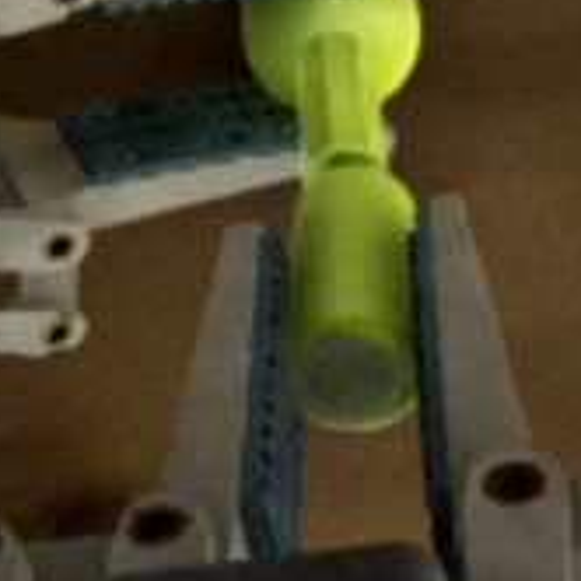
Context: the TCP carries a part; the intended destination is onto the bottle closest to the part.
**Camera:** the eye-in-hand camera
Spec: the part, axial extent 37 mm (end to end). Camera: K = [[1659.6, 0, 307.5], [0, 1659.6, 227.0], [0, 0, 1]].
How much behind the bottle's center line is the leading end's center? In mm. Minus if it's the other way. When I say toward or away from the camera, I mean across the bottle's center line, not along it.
-3.3
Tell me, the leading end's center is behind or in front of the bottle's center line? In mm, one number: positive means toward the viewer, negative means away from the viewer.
3.3
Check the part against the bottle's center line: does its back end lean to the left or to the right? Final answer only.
Left
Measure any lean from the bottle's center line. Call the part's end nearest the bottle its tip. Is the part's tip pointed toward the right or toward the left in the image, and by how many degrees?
Toward the right, 3.1°
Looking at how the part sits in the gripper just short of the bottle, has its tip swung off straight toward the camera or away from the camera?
Its tip has swung 3.4° away from the camera.
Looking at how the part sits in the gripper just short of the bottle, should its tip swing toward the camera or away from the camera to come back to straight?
Its tip should swing 3.4° toward the camera.
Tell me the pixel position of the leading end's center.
(354, 215)
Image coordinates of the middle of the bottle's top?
(345, 178)
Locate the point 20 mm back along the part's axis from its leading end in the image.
(355, 298)
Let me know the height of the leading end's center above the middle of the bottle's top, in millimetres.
14.2 mm
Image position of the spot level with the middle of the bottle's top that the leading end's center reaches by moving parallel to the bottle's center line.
(348, 158)
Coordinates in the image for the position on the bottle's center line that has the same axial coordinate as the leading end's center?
(351, 235)
